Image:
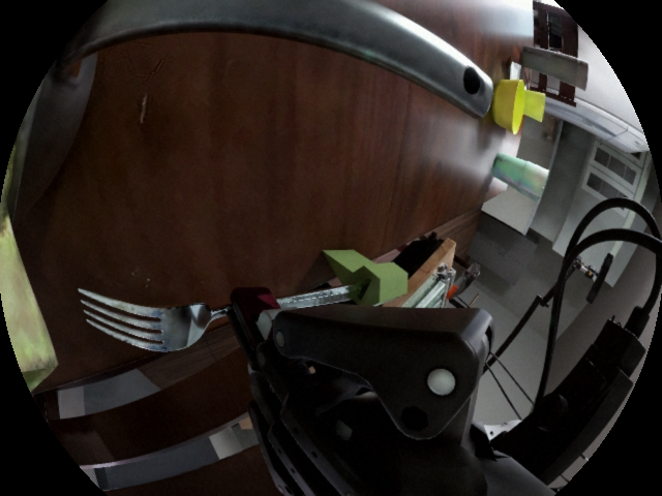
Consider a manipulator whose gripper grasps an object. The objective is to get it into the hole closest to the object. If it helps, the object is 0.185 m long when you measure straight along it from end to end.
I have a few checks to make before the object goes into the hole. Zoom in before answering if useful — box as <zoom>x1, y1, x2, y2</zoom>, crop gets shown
<zoom>260, 250, 380, 370</zoom>
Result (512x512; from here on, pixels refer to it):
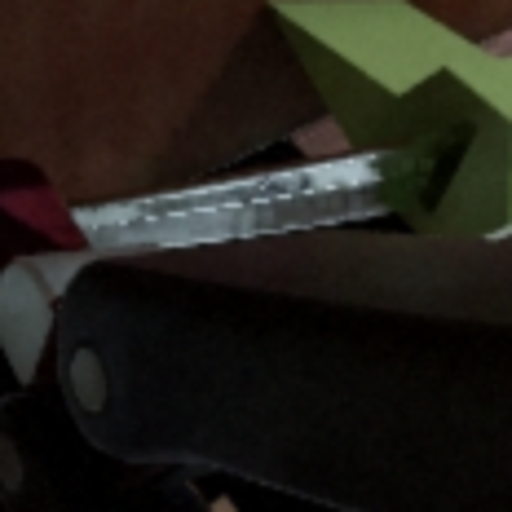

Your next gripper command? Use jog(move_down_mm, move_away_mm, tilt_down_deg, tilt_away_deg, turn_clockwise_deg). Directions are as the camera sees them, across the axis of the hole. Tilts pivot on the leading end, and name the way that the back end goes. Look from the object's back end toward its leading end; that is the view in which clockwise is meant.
jog(-0.3, -1.5, 0, 5, 0)
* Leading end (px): [433, 166]
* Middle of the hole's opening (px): [442, 162]
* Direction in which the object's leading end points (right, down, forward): [0.67, 0.02, 0.74]
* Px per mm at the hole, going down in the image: 5.2
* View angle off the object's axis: 36 degrees
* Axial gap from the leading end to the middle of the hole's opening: 1 mm
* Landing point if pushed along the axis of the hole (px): [437, 165]
